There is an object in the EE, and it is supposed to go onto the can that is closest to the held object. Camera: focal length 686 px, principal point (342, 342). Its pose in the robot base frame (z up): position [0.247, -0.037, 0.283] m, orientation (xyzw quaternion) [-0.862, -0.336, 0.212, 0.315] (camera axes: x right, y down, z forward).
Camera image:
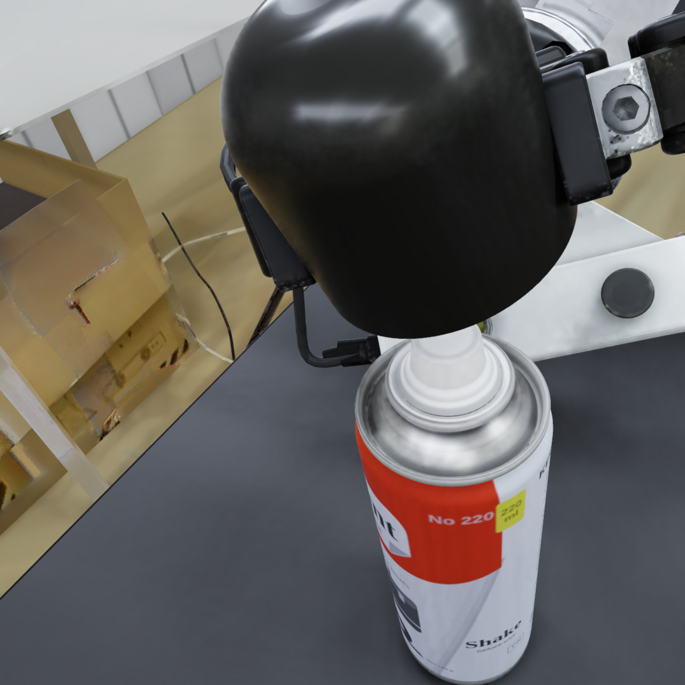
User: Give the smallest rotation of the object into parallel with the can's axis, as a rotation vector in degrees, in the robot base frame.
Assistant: [-15, 9, 0]
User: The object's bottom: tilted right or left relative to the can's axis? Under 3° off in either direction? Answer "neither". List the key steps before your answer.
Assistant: Bottom at (442, 232)
30 mm back along its center line: (382, 112)
If it were straight, that would be at (433, 91)
The difference has a component of 51.4 px left
At about 5.91 px/mm, that's 51.4 / 5.91 = 8.7 mm
Its top leans asin(8.7 / 30) = 17° that way, so its bottom points right
Answer: Right
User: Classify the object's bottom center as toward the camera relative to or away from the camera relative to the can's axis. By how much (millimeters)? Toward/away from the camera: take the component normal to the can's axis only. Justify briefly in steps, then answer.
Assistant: Bottom at (442, 232), can at (446, 335)
Gap along the axis ≈ 31.4 mm
Pushed straight on, it lands at (448, 340)
Its miss has a component of 4.6 px toward the camera
Scale that way ≈ 3.08 px/mm
Offset = 4.6 / 3.08 = 1.5 mm
Answer: Toward, 1.5 mm
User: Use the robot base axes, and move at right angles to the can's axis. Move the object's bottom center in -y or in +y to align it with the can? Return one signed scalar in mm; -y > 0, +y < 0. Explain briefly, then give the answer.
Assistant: Move right ≈ -0.5 mm, along [0.73, 0.68, 0.00]
Move away from the camera ≈ 1.5 mm, along [-0.68, 0.73, 0.00]
y: -0.5 × 0.68 + 1.5 × 0.73 = 0.8 mm
Answer: -0.8
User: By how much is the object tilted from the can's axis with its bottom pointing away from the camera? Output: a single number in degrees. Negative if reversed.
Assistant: 5
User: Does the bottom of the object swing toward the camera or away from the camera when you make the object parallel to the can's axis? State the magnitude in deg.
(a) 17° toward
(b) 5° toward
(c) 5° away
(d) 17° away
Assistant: b
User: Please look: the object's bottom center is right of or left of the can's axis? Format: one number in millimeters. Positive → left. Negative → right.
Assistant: -0.5
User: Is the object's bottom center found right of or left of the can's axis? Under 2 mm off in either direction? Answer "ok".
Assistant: ok
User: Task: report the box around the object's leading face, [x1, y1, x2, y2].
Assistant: [326, 141, 577, 339]
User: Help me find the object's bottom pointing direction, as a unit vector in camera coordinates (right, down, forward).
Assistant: [0.44, 0.57, 0.69]
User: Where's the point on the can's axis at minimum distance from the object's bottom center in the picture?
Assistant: (439, 228)
